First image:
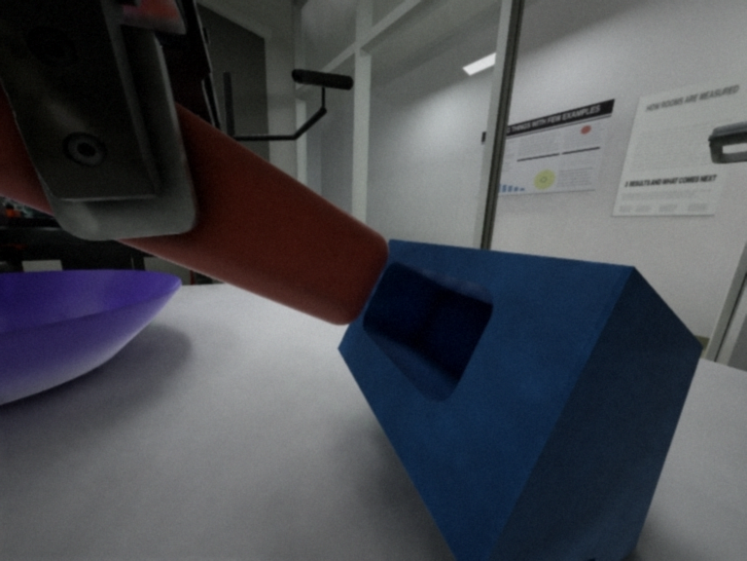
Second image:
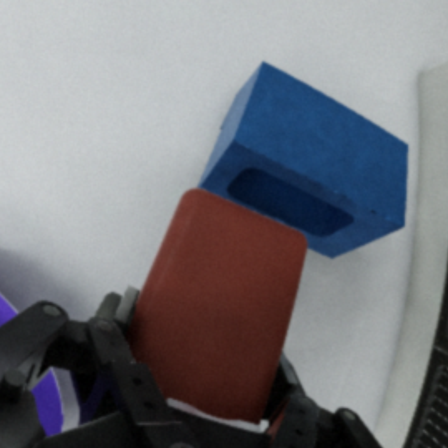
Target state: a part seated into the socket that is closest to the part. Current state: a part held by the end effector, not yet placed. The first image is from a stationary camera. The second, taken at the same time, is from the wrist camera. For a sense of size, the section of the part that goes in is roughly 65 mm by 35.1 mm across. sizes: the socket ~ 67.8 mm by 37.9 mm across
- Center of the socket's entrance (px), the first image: [408, 313]
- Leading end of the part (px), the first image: [349, 276]
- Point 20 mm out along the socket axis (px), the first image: [366, 295]
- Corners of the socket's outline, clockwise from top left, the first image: [390, 259], [503, 291], [441, 416], [359, 325]
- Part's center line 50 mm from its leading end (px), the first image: [232, 216]
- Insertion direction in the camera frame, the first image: [0.82, 0.38, 0.44]
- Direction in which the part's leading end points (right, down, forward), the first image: [0.79, 0.42, 0.44]
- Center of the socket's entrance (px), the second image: [289, 205]
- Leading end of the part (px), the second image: [242, 218]
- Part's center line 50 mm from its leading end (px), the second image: [210, 314]
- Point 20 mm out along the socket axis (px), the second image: [280, 238]
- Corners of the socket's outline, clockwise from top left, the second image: [247, 163], [360, 219], [321, 239], [222, 192]
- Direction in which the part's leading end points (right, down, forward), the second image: [0.32, -0.78, 0.54]
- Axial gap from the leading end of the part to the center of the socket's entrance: 20.1 mm
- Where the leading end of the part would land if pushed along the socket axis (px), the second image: [253, 185]
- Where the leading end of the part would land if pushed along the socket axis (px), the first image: [385, 292]
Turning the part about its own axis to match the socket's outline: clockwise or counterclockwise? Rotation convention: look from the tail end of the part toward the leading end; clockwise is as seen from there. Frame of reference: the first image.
Clockwise
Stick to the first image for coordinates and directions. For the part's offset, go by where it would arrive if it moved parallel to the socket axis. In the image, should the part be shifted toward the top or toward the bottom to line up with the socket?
Toward the bottom
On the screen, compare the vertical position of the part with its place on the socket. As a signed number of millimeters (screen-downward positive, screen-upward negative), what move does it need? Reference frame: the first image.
+4.3 mm
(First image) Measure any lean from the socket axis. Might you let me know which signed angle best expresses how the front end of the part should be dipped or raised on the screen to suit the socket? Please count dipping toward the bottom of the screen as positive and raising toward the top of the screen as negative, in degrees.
-2°
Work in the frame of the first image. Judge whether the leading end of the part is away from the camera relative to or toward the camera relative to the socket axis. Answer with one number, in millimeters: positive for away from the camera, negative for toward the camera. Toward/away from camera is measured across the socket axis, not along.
23.4
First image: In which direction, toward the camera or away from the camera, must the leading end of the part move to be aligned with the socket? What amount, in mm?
Toward, 23.4 mm
